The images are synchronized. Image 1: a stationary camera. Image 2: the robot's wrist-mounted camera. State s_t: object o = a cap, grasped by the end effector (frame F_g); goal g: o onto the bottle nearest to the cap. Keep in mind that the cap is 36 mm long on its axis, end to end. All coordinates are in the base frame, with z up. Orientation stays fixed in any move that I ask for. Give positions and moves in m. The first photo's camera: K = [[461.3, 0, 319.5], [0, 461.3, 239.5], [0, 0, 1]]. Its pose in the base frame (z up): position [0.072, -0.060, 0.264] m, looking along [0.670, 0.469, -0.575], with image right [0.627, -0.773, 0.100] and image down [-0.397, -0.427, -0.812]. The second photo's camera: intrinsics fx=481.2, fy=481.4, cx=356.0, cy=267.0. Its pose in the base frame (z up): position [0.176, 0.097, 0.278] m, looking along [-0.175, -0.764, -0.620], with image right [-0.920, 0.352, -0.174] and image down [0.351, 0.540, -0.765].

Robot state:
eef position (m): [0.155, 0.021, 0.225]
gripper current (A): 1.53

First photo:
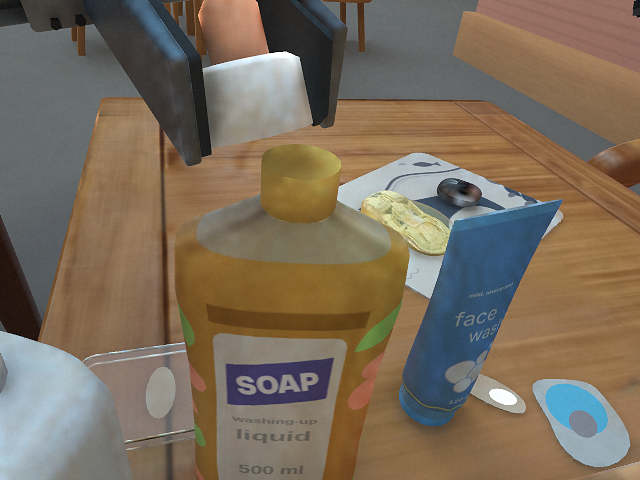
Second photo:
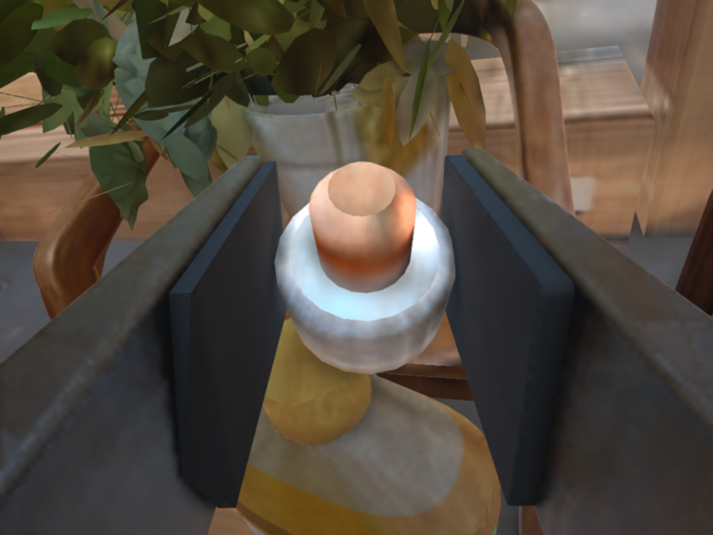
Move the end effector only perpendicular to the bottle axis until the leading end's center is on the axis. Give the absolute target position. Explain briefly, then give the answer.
Now at [0.155, 0.021, 0.225]
Move by [0.016, -0.003, 0.000]
x: 0.155 + 0.016 = 0.171
y: 0.021 - 0.003 = 0.018
z: 0.225 + 0.000 = 0.225
Answer: [0.171, 0.018, 0.225]
